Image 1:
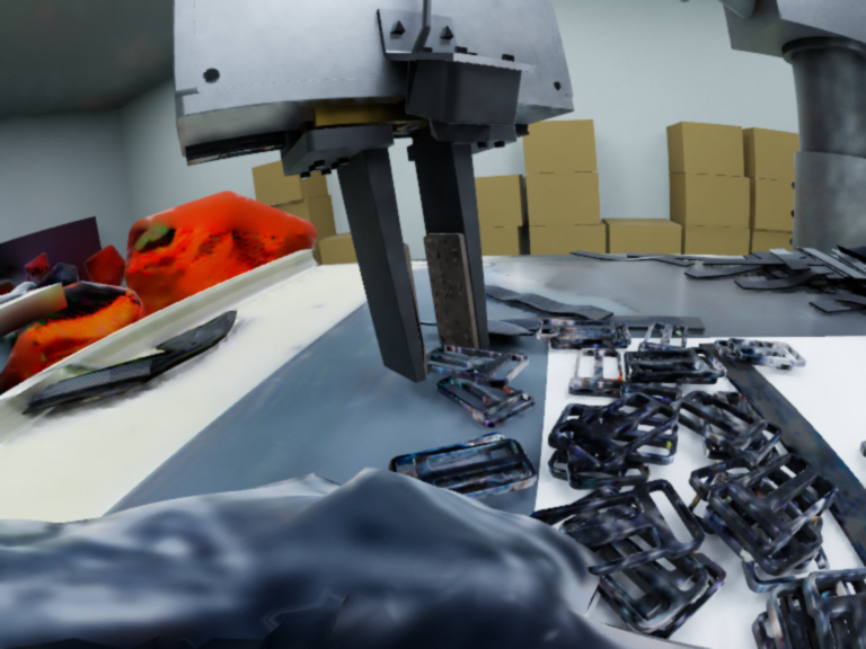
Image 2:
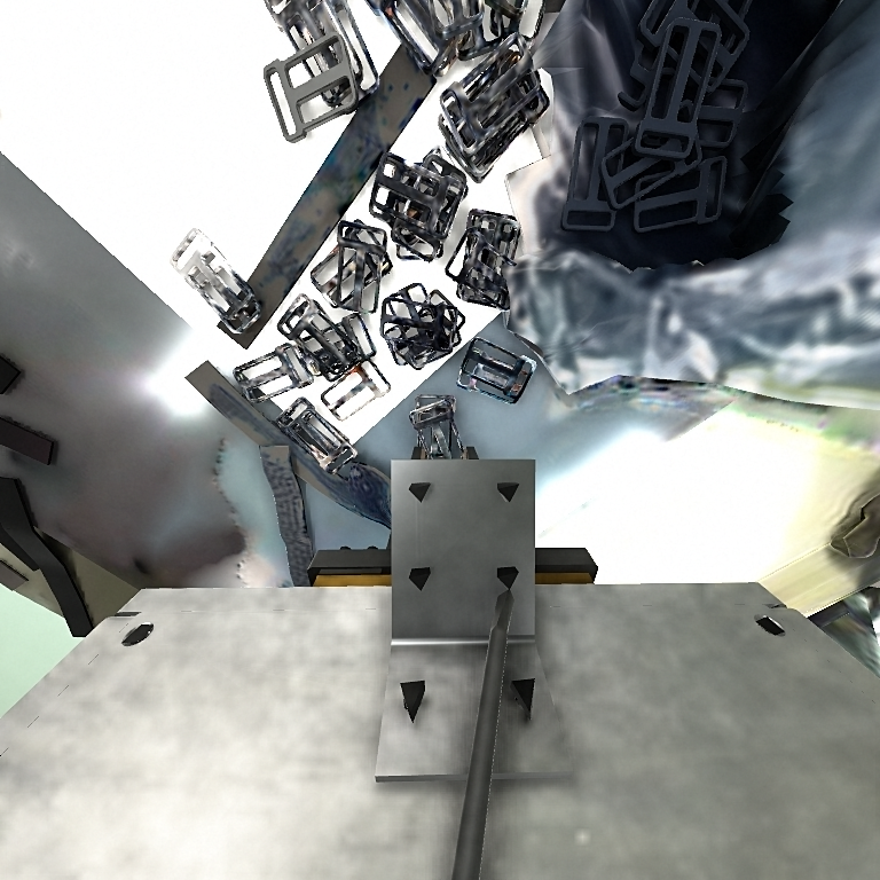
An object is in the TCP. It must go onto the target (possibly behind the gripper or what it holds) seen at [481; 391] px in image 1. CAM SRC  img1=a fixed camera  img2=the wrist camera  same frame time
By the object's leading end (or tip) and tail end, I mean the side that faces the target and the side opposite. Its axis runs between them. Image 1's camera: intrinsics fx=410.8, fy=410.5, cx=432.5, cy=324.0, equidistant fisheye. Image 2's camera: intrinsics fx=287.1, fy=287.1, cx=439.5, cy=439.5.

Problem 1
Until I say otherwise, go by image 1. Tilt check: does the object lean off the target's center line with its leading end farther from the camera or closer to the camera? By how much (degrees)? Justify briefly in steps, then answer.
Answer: If it were straight, the object would be seen about 64° from end-on
It's seen about 65° from end-on
Its tail end leans 65 - 64 = 1° farther from the camera, so its leading end points closer to the camera
=> 1° closer
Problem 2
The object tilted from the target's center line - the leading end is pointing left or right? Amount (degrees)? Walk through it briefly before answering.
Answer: Leading end at [470, 365]
10 mm back along its center line: [468, 338]
If it were straight, that would be at [468, 338]
The difference has a component of 0.4 px left
At about 2.99 px/mm, that's 0.4 / 2.99 = 0.1 mm
Its tail end leans asin(0.1 / 10) = 1° that way, so its leading end points right
=> 1° right
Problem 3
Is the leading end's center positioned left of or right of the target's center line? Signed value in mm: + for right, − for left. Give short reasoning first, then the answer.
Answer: Leading end at [470, 365], target at [481, 391]
Gap along the axis ≈ 10.4 mm
Pushed straight on, it lands at [472, 391]
Its miss has a component of 9.5 px left
Scale that way ≈ 2.82 px/mm
Offset = 9.5 / 2.82 = 3.4 mm
=> -3.4
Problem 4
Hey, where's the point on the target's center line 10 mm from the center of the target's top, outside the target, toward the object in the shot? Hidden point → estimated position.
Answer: [480, 365]
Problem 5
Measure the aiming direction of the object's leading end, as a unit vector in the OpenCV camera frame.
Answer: [0.12, 0.94, 0.32]
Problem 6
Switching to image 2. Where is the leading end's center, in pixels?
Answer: [440, 436]
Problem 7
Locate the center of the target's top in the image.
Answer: [434, 427]
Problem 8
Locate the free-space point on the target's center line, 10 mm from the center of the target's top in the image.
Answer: [434, 432]
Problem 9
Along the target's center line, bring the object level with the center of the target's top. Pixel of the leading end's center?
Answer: [439, 430]
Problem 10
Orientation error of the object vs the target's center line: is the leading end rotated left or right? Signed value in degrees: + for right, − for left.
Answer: 0
